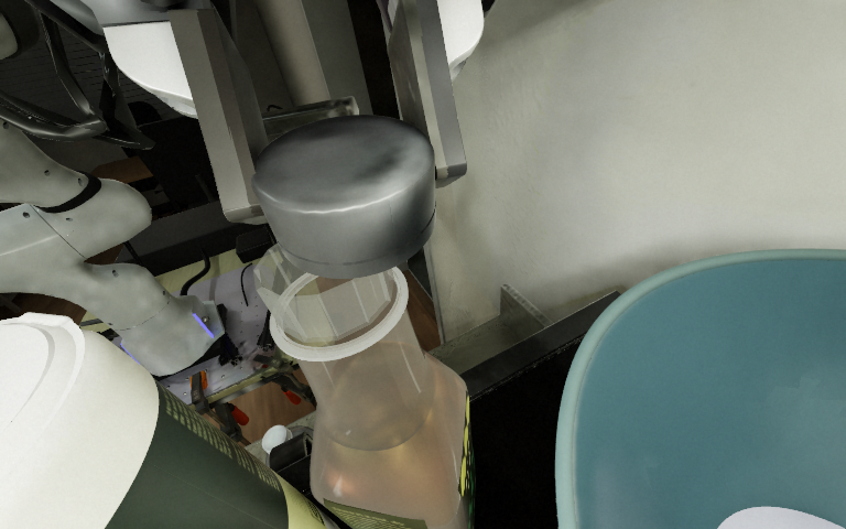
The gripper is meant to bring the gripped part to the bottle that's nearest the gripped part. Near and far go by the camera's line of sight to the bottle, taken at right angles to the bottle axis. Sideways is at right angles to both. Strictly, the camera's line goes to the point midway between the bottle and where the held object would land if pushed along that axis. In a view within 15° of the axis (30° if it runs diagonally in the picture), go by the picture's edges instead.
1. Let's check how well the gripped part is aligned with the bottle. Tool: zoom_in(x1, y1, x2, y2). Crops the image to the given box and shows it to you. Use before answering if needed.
zoom_in(170, 0, 560, 390)
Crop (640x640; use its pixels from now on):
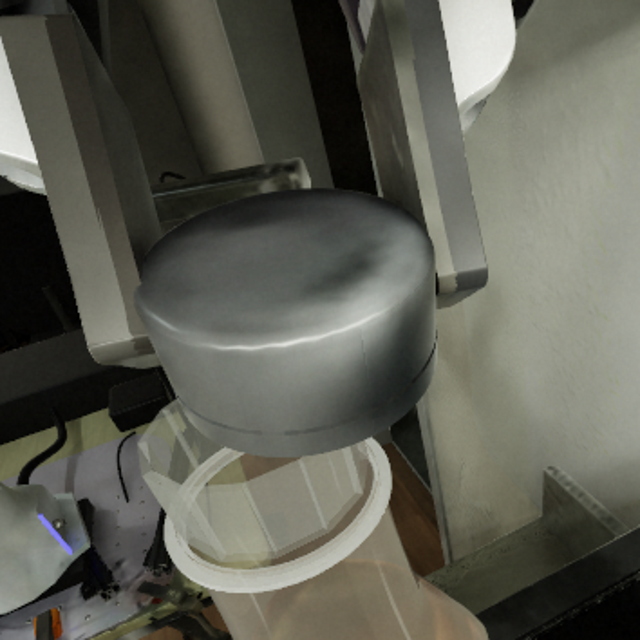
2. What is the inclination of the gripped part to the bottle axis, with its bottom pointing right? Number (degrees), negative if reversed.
-3
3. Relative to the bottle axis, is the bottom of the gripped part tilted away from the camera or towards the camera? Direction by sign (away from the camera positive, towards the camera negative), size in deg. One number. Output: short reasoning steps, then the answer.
If it were straight, the gripped part would be seen about 62° from end-on
It's seen about 51° from end-on
Its tail end leans 62 - 51 = 11° towards the camera, so its bottom points away from the camera
Answer: +11
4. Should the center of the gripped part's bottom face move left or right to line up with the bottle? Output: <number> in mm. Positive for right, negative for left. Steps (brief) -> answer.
Bottom at (311, 361), bottle at (246, 416)
Gap along the axis ≈ 5.8 mm
Pushed straight on, it lands at (321, 392)
Its miss has a component of 78.6 px right
Scale that way ≈ 6.57 px/mm
Offset = 78.6 / 6.57 = 12.0 mm
Answer: -12.0
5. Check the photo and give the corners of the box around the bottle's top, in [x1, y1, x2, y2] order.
[136, 360, 350, 493]
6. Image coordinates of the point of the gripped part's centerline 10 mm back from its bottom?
(299, 304)
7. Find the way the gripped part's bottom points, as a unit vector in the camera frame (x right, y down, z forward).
[0.01, 0.67, 0.74]
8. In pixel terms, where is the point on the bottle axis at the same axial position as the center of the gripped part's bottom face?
(232, 385)
